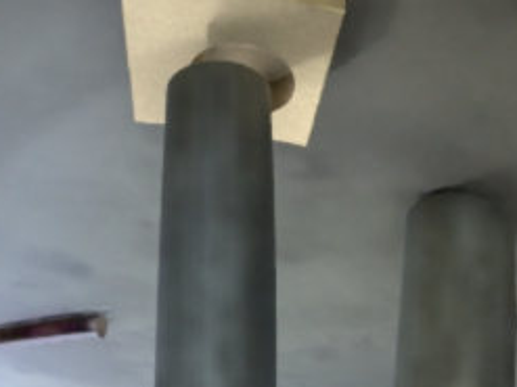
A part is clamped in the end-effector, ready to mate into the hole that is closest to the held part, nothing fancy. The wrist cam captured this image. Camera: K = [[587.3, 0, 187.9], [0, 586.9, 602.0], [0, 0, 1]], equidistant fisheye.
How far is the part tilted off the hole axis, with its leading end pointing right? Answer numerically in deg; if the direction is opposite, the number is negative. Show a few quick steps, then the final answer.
Leading end at (218, 91)
50 mm back along its center line: (216, 285)
If it were straight, that would be at (173, 269)
The difference has a component of 45.9 px right
At about 5.51 px/mm, that's 45.9 / 5.51 = 8.3 mm
Its back end leans asin(8.3 / 50) = 10° that way, so its leading end points left
Final answer: -10

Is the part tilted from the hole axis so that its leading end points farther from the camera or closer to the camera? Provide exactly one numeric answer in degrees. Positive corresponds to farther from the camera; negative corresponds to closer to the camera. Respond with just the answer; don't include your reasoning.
-5

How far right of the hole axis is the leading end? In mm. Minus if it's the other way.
-4.4

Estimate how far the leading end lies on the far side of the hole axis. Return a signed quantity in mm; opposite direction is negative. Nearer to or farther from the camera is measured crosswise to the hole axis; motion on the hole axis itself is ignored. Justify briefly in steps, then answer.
Leading end at (218, 91), hole at (241, 81)
Gap along the axis ≈ 11.4 mm
Pushed straight in, it lands at (226, 62)
Its miss has a component of 15.2 px closer to the camera
Scale that way ≈ 2.97 px/mm
Offset = 15.2 / 2.97 = 5.1 mm
Final answer: -5.1
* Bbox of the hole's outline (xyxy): [188, 42, 295, 115]
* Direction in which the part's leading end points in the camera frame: [0.02, -0.99, -0.14]
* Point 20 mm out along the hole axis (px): (228, 134)
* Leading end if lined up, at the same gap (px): (234, 110)
